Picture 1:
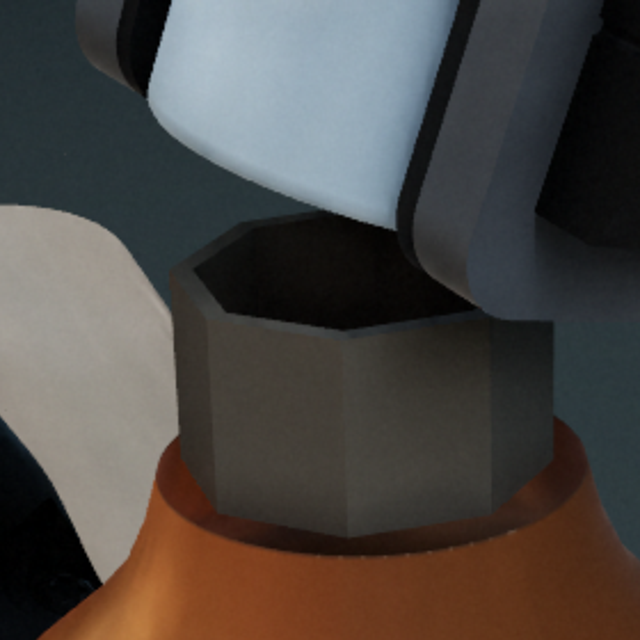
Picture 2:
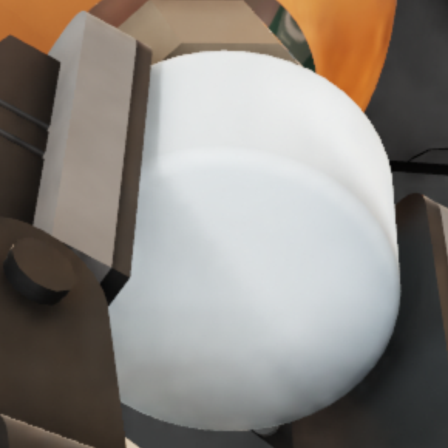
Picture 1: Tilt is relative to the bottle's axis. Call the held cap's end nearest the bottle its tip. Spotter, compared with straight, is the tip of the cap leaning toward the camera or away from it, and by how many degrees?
Toward the camera, 5°
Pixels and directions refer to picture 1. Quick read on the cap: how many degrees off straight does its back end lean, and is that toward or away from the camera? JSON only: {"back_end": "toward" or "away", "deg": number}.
{"back_end": "away", "deg": 5}
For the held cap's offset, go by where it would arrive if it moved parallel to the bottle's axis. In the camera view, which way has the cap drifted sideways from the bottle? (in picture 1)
To the right
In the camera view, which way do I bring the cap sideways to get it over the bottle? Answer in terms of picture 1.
To the left
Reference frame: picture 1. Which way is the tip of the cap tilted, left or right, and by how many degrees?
Left, 18 degrees
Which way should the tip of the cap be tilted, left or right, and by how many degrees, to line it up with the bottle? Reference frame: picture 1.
Right, 18 degrees
